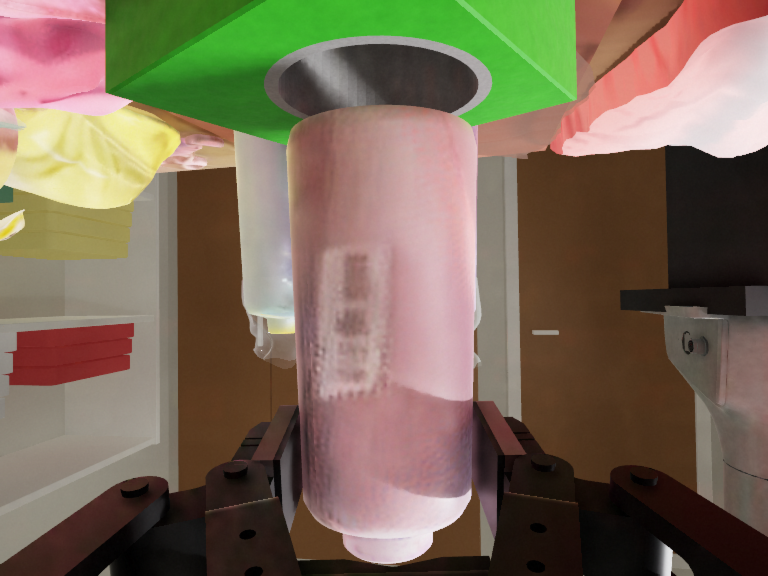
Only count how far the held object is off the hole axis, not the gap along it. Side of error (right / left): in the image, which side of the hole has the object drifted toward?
Right

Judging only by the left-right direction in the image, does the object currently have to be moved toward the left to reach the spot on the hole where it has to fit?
Yes

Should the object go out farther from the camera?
No

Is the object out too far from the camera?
Yes

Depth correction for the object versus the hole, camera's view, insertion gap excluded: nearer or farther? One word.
nearer
